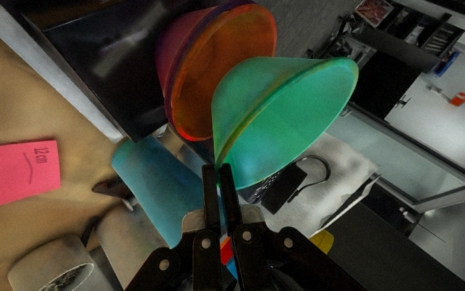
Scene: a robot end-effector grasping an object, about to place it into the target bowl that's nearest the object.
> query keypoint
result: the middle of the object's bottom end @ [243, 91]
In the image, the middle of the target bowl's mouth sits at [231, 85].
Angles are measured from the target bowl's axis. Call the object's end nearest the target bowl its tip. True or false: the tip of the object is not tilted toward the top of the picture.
False
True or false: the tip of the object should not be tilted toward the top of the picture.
True
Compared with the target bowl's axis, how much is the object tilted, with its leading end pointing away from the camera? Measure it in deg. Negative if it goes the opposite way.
11
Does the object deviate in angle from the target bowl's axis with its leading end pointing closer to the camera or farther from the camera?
Farther
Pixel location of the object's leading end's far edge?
[258, 104]
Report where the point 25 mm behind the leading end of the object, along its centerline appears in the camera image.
[261, 110]
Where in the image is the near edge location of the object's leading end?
[222, 75]
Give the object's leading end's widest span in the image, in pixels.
78
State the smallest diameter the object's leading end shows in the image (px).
46
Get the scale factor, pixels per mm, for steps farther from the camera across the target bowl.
0.6
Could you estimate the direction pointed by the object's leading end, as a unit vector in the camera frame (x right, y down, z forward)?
[-0.54, -0.71, 0.45]
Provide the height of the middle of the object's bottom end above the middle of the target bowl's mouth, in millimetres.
13.3
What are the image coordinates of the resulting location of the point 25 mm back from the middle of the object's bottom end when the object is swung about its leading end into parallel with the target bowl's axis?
[266, 108]
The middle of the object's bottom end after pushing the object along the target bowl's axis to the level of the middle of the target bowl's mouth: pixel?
[232, 83]
